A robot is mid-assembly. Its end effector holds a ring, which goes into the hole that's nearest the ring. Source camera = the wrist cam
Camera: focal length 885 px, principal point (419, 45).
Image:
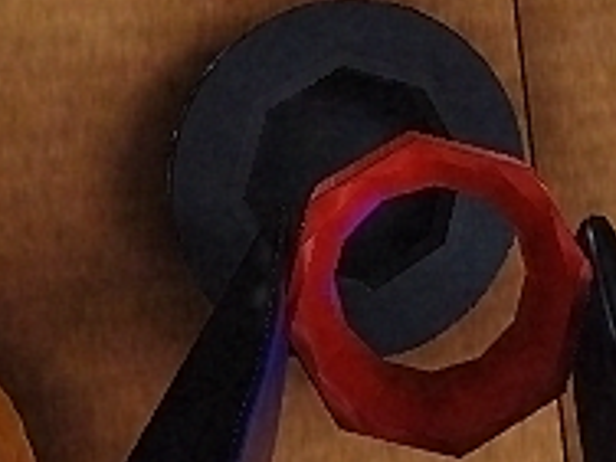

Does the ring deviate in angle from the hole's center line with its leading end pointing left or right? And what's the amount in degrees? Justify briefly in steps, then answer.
Leading end at (428, 268)
10 mm back along its center line: (434, 287)
If it were straight, that would be at (453, 284)
The difference has a component of 18.8 px left
At about 8.44 px/mm, that's 18.8 / 8.44 = 2.2 mm
Its tail end leans asin(2.2 / 10) = 13° that way, so its leading end points right
Answer: 13° right
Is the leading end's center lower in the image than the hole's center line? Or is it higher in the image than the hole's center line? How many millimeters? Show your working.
Leading end at (428, 268), hole at (358, 178)
Gap along the axis ≈ 31.5 mm
Pushed straight in, it lands at (371, 232)
Its miss has a component of 54.8 px down in the image
Scale that way ≈ 6.38 px/mm
Offset = 54.8 / 6.38 = 8.6 mm
Answer: 8.6 mm lower
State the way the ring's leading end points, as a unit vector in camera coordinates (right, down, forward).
[-0.06, 0.04, 1.00]
